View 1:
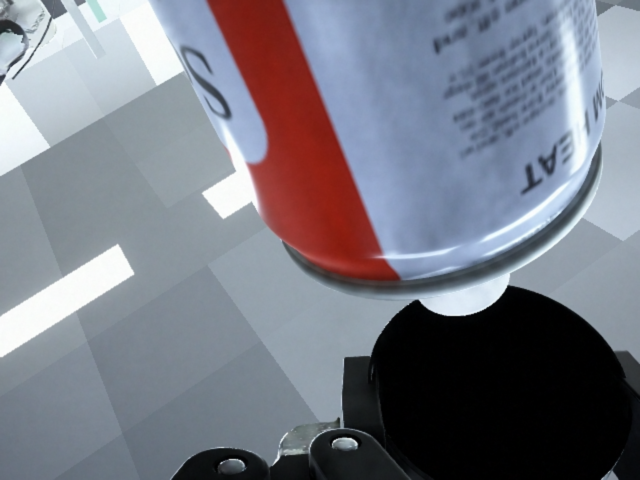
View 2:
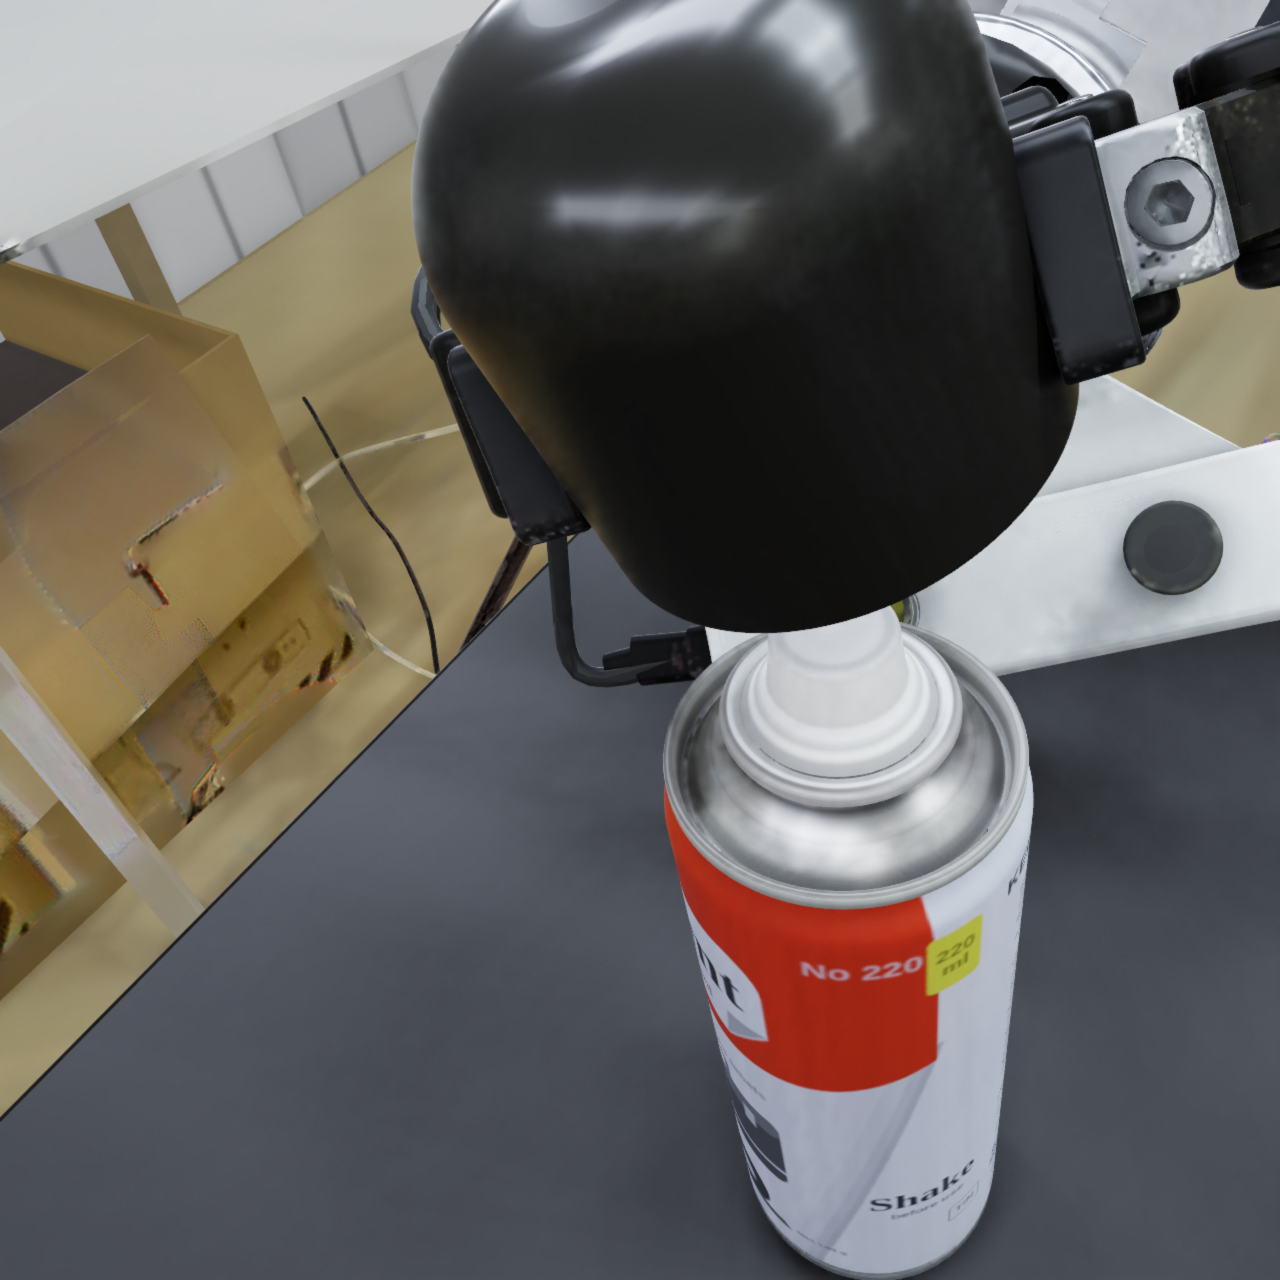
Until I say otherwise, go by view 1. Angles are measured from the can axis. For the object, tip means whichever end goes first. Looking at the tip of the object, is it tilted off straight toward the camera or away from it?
Toward
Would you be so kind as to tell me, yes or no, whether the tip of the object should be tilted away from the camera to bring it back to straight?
Yes
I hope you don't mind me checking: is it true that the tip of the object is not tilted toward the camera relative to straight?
No
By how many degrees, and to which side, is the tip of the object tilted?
16° to the right
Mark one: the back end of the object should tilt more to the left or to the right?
right
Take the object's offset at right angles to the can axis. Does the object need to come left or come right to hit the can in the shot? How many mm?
Left, 0.7 mm
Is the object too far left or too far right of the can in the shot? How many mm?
Right, 0.7 mm
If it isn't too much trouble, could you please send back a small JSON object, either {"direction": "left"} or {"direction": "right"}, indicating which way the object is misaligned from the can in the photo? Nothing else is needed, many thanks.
{"direction": "right"}
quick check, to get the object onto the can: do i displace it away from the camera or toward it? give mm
toward the camera, 1.4 mm
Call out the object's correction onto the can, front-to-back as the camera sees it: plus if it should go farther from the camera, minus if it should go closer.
-1.4 mm
